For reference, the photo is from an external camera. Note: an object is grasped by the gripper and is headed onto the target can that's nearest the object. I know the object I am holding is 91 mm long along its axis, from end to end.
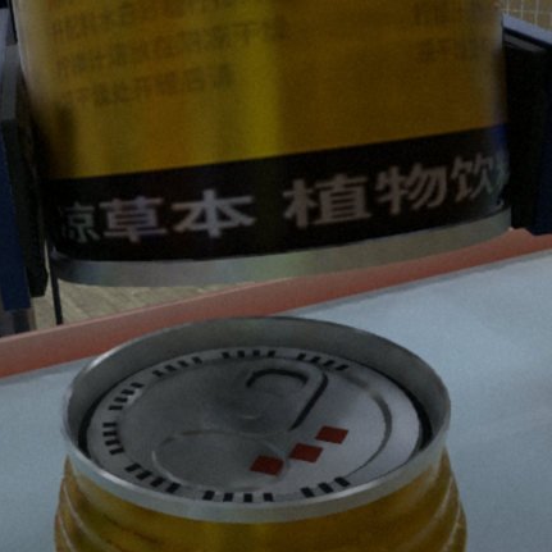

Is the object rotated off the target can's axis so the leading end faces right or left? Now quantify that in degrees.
4° right
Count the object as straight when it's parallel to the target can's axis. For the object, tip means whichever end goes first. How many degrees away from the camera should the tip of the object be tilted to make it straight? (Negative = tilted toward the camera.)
12°
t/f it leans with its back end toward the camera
false
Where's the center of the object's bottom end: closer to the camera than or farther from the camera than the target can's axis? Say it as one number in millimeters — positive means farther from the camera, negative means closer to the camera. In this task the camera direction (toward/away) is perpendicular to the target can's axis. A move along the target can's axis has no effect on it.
3.8
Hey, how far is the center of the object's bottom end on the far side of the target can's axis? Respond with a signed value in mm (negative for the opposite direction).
3.8
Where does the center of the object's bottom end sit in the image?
(273,244)
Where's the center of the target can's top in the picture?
(249,391)
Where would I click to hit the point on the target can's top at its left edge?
(60,396)
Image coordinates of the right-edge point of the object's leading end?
(503,219)
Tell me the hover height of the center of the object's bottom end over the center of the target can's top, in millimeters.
22.5
